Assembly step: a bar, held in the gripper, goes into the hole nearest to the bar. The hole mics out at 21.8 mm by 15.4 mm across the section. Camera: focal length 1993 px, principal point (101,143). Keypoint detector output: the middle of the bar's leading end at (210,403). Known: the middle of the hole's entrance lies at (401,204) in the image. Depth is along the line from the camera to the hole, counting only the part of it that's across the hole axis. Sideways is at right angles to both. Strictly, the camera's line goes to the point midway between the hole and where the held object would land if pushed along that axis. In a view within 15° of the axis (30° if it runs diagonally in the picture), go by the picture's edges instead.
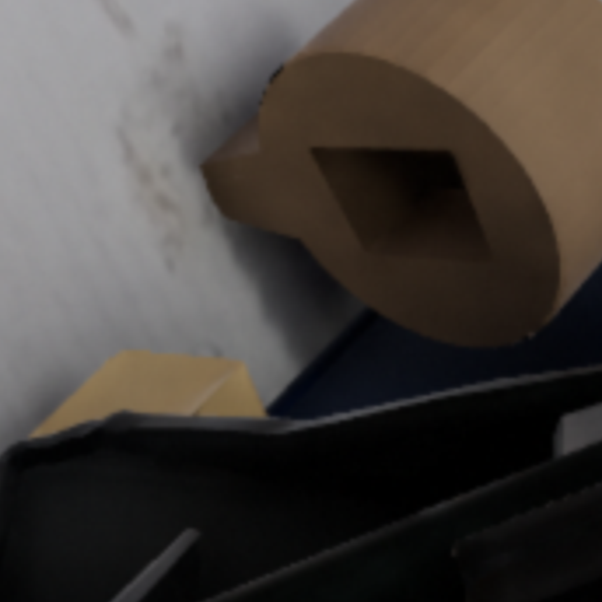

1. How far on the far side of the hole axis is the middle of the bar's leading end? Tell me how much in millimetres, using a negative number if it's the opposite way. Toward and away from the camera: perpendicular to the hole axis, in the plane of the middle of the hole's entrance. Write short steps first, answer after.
Leading end at (210,403), hole at (401,204)
Gap along the axis ≈ 30.6 mm
Pushed straight in, it lands at (369,242)
Its miss has a component of 49.7 px farther from the camera
Scale that way ≈ 5.04 px/mm
Offset = 49.7 / 5.04 = 9.9 mm
Final answer: 9.9
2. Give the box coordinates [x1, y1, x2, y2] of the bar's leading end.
[128, 346, 295, 461]
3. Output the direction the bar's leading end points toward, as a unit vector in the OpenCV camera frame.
[0.63, -0.56, 0.53]
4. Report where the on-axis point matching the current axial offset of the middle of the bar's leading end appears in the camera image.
(239,369)
